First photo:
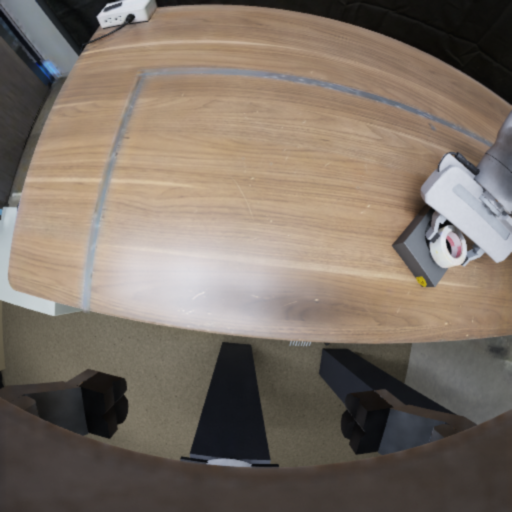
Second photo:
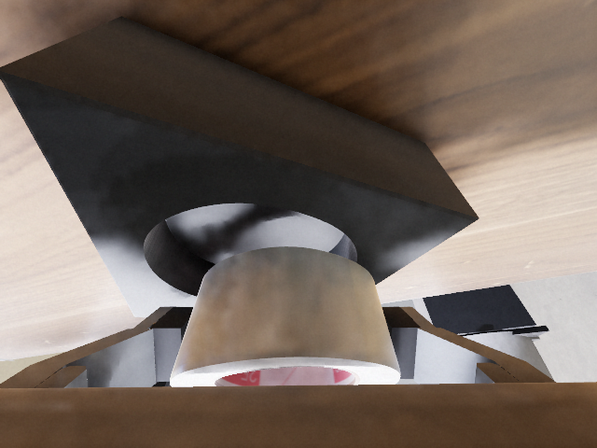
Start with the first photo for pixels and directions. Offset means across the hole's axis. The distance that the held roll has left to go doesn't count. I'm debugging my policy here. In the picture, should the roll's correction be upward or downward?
Upward
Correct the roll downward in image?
No
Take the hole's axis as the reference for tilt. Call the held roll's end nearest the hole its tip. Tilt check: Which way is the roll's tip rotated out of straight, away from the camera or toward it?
The tip is rotated 3° toward the camera.
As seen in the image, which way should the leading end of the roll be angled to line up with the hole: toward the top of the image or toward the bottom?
top
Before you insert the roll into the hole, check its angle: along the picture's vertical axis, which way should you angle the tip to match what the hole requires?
Up
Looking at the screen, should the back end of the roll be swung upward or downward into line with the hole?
downward
